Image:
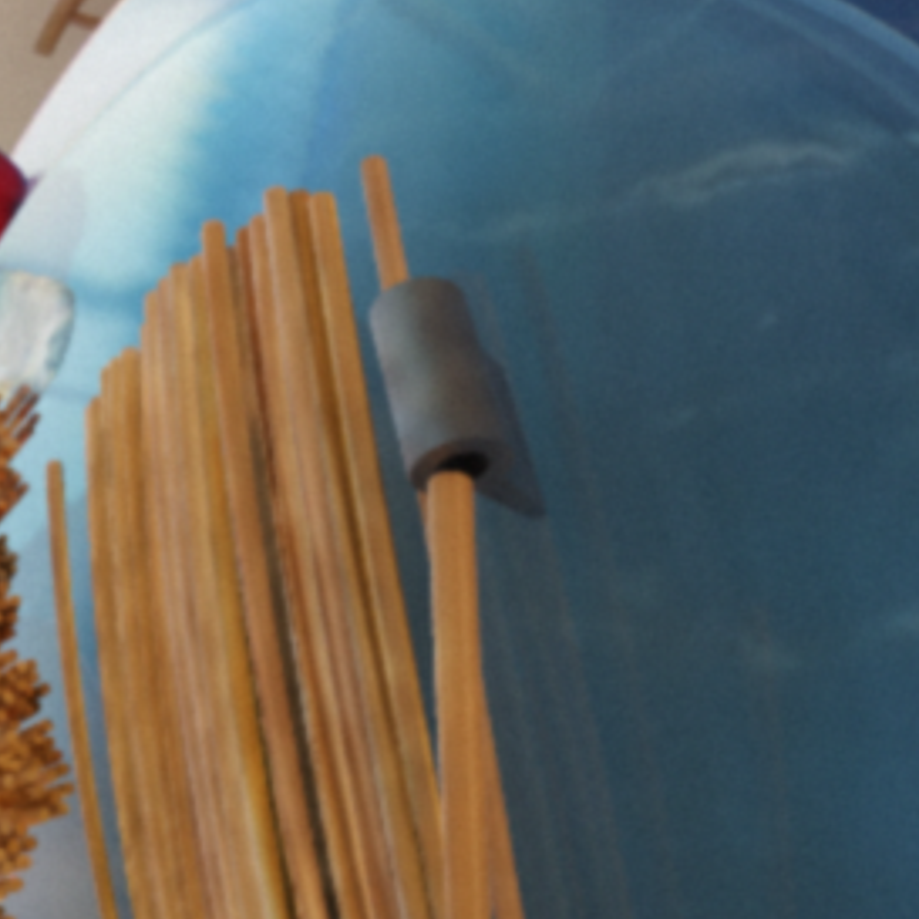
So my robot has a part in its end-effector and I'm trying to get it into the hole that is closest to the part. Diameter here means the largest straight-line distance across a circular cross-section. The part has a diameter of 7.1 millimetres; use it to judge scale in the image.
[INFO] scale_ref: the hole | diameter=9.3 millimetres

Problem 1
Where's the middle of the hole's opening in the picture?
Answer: (462, 468)
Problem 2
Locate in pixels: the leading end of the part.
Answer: (450, 480)
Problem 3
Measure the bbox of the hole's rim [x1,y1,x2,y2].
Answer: [434, 452, 489, 483]
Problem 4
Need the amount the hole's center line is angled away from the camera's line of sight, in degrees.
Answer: 57.4
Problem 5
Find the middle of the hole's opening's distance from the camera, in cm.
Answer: 15.4 cm
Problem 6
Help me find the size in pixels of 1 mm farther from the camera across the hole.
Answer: 3.1
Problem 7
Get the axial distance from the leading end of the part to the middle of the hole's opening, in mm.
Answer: 3
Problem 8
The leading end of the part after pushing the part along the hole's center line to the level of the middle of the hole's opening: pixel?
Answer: (445, 463)
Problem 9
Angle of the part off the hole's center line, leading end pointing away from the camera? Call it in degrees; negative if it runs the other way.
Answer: -5.1
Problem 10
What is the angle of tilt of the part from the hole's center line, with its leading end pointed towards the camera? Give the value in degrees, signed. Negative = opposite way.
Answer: 5.1
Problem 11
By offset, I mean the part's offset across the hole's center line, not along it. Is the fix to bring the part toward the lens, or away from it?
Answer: Away from the lens, 3 mm.
